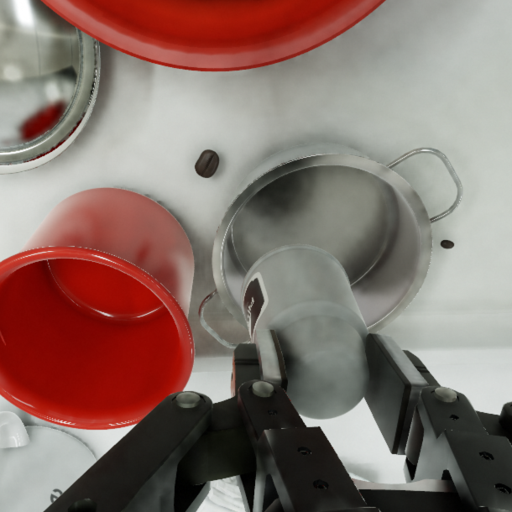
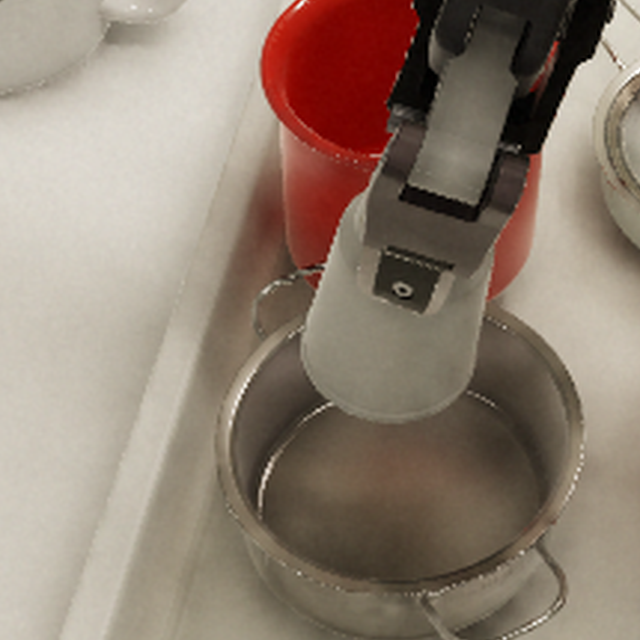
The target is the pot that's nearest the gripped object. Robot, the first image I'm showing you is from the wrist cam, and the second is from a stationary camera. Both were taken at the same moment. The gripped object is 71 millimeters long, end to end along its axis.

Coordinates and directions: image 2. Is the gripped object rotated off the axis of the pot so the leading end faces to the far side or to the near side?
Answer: far side
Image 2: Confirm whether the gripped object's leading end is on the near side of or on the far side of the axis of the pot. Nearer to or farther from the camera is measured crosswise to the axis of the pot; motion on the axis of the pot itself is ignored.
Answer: far side
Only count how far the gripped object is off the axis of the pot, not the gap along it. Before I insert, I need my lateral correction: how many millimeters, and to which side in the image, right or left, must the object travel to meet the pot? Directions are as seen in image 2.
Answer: 4 mm, right
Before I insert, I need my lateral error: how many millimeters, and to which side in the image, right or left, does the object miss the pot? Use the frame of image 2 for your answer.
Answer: 4 mm, left
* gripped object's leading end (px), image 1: [294, 296]
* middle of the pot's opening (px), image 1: [321, 263]
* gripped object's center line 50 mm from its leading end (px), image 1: [314, 353]
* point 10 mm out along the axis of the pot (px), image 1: [324, 274]
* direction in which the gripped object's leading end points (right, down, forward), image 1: [-0.03, -0.42, 0.91]
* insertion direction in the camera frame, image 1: [-0.01, -0.55, 0.83]
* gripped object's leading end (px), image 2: [389, 348]
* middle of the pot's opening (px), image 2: [403, 427]
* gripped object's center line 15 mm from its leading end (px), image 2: [397, 316]
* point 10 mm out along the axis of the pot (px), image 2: [403, 406]
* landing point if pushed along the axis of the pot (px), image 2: [388, 384]
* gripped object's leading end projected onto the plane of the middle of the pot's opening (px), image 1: [291, 276]
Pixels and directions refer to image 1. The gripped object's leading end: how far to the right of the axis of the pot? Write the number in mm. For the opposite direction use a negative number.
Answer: -14
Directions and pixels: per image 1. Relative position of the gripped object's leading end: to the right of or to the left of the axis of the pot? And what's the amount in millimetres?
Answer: left, 14 mm
